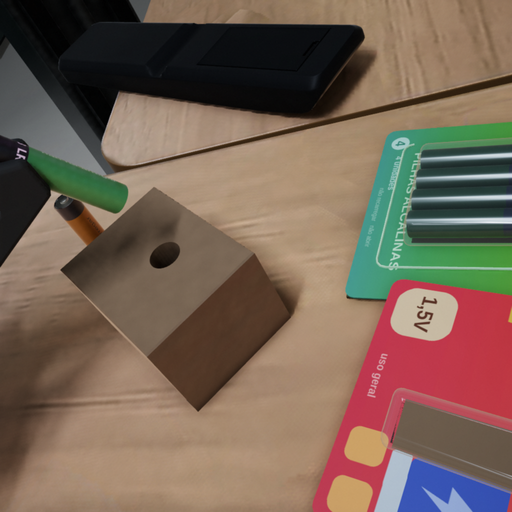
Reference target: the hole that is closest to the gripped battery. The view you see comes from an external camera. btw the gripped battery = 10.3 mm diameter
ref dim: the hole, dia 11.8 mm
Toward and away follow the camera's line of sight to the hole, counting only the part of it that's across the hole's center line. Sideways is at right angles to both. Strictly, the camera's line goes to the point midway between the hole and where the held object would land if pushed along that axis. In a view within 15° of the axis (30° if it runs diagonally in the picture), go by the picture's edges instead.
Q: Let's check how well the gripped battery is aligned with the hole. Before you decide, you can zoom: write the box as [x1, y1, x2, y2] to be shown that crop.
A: [0, 70, 250, 320]
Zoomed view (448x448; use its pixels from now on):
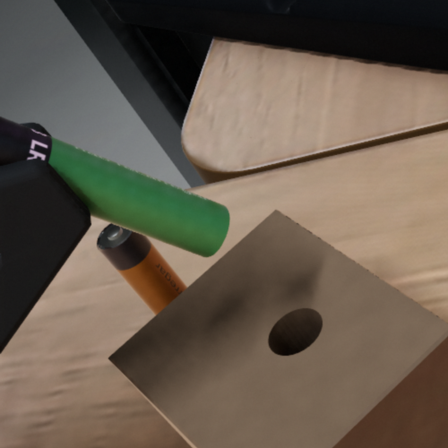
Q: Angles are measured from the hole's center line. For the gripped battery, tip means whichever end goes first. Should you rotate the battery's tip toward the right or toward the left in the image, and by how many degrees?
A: Toward the left, 30°
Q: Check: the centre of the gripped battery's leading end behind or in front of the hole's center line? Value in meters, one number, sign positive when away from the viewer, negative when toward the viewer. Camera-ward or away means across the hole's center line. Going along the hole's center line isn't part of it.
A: 0.0065
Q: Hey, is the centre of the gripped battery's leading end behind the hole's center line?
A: Yes
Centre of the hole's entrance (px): [295, 331]
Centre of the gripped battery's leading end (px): [216, 232]
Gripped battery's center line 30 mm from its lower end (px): [62, 173]
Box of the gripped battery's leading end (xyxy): [202, 206, 231, 258]
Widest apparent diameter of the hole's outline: 60 px
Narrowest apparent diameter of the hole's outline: 39 px
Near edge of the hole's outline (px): [307, 347]
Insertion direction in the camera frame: [0.35, 0.61, 0.71]
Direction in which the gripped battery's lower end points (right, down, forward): [0.76, 0.28, 0.59]
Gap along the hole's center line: 0.0253 m
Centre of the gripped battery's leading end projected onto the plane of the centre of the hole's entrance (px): [279, 316]
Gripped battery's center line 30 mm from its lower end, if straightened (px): [128, 112]
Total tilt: 31°
